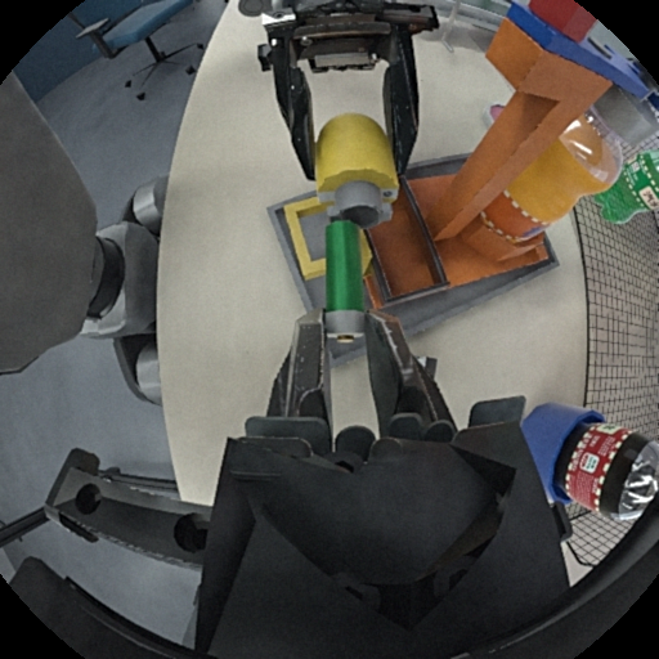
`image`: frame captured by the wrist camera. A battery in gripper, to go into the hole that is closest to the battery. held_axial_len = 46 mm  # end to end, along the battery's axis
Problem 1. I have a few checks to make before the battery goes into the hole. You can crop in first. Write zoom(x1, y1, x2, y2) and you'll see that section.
zoom(250, 140, 460, 350)
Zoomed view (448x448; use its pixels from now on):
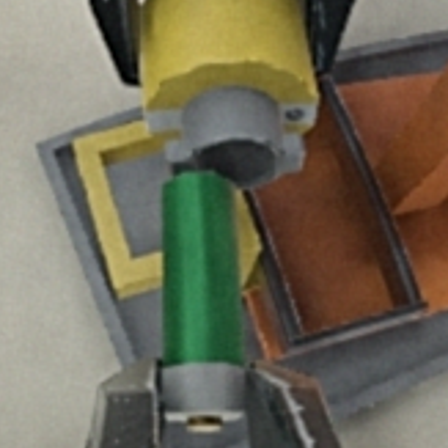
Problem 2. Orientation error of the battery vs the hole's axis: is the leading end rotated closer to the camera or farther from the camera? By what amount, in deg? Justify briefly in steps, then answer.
Leading end at (197, 188)
30 mm back along its center line: (202, 338)
If it were straight, that would be at (205, 337)
The difference has a component of 0.8 px farther from the camera
At about 1.52 px/mm, that's 0.8 / 1.52 = 0.5 mm
Its back end leans asin(0.5 / 30) = 1° that way, so its leading end points closer to the camera
So: 1° closer
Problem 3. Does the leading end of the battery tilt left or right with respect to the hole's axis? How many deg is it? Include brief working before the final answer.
Leading end at (197, 188)
30 mm back along its center line: (202, 338)
If it were straight, that would be at (205, 337)
The difference has a component of 3.6 px left
At about 5.67 px/mm, that's 3.6 / 5.67 = 0.6 mm
Its back end leans asin(0.6 / 30) = 1° that way, so its leading end points right
So: 1° right
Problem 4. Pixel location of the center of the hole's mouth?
(235, 165)
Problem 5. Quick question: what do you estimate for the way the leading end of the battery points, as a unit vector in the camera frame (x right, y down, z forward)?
[-0.02, -0.99, 0.14]
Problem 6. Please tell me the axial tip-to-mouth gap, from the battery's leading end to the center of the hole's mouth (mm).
3.0
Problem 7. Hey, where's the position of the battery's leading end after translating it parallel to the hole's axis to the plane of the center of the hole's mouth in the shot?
(196, 175)
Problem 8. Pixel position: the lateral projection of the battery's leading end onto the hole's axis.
(236, 179)
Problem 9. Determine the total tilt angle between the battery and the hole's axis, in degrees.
2
